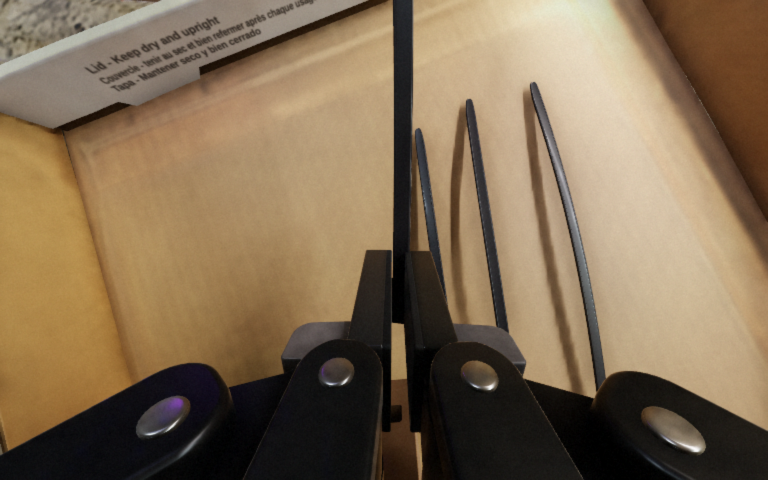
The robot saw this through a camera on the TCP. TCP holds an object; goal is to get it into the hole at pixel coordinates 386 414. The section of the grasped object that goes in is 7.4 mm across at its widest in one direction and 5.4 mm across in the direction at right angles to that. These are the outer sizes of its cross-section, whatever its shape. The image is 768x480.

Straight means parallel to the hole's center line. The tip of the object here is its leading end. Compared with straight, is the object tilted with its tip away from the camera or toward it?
It's tilted with its tip away from the camera.
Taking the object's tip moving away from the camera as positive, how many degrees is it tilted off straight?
9°
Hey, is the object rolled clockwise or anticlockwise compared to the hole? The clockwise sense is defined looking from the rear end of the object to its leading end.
clockwise
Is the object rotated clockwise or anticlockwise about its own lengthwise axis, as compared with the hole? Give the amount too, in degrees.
12° clockwise
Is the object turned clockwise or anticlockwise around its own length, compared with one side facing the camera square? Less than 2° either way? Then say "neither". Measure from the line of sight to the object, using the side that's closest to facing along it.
clockwise
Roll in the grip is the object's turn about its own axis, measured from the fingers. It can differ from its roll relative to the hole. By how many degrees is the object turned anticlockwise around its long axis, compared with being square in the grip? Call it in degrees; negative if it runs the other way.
-12
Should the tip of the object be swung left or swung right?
It should be swung right.
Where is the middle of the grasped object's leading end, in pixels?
(399,320)
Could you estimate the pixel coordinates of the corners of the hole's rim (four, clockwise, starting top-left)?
(373,406), (401,404), (402,421), (371,424)
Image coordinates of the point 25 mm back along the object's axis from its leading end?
(397,238)
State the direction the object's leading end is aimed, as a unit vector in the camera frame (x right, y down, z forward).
[0.03, 0.97, 0.26]
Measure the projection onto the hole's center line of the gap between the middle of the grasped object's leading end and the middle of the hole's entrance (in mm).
28.9
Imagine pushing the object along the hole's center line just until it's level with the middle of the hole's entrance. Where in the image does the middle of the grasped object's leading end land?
(410,410)
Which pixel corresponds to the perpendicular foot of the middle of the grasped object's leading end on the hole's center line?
(374,323)
